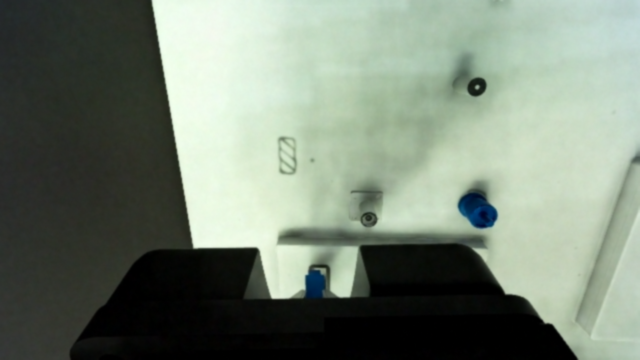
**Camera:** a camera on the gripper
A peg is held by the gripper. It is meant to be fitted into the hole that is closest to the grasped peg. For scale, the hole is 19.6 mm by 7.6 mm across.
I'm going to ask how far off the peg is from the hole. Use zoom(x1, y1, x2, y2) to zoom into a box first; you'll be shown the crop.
zoom(260, 220, 360, 320)
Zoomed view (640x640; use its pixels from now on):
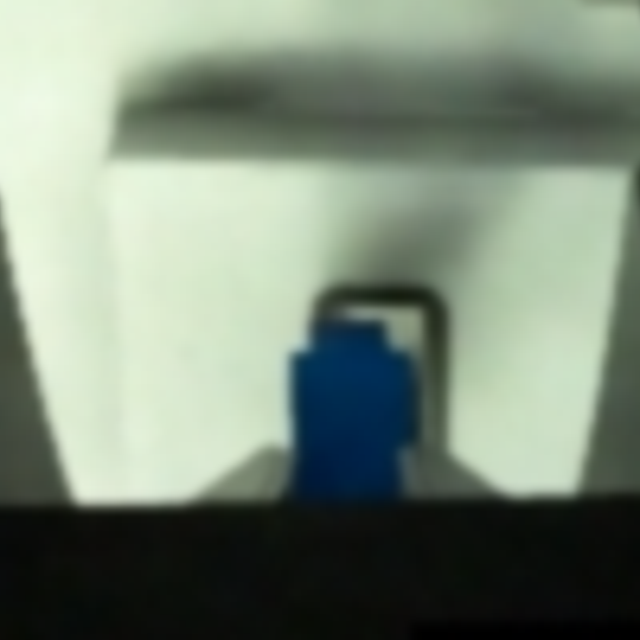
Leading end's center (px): (349, 420)
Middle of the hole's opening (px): (380, 399)
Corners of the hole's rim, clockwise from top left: (337, 307), (422, 309), (422, 488), (340, 486)
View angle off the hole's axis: 38°
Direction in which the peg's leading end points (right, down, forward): [-0.03, -0.12, 0.99]
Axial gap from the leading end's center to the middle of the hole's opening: 6.4 mm
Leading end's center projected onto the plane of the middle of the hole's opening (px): (353, 373)
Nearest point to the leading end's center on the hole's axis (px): (377, 447)

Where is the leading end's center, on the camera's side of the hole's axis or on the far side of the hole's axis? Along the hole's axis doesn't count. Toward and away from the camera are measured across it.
Camera's side

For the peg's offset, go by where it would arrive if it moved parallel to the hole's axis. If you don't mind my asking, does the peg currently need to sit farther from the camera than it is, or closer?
farther

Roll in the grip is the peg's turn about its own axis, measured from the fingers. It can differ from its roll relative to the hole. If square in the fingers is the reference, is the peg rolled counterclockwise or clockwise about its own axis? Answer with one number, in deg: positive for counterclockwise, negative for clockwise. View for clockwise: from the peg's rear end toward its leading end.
0

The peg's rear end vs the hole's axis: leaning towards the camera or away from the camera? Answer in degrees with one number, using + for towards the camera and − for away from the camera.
+14

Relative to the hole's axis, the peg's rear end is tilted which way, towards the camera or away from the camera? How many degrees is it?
Towards, 14°
